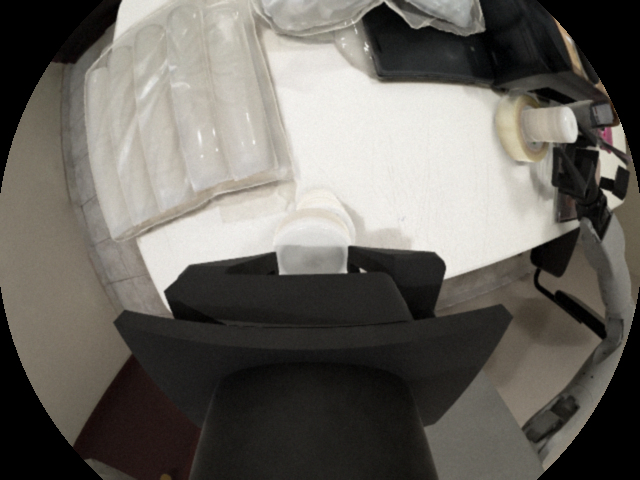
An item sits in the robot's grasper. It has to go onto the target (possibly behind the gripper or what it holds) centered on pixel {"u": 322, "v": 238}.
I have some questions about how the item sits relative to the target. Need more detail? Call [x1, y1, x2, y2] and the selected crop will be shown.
[230, 180, 370, 320]
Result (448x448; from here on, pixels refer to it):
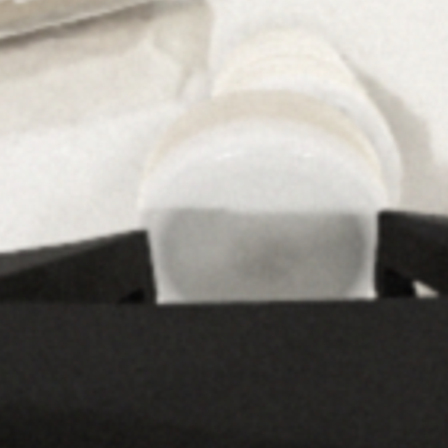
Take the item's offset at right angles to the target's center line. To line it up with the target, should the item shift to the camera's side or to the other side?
the other side
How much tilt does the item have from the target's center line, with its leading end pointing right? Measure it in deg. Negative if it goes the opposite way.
1
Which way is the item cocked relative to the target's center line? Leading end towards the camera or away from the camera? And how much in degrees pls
15° towards
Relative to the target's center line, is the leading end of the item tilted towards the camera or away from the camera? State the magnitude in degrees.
15° towards
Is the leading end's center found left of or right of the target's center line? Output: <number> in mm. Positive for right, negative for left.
-8
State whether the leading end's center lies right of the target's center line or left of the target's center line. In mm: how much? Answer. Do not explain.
8 mm left
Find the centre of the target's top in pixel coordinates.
[296, 188]
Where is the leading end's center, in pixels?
[262, 197]
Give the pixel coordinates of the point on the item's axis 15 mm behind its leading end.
[263, 239]
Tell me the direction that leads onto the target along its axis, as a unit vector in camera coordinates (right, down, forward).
[-0.04, -0.32, 0.95]
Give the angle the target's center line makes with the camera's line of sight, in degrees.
19
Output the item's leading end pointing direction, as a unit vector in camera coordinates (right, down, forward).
[-0.03, -0.56, 0.83]
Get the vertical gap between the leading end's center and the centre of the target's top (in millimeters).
13
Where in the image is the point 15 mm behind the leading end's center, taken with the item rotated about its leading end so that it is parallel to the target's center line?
[263, 222]
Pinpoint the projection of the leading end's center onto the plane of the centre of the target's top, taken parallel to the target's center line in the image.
[262, 179]
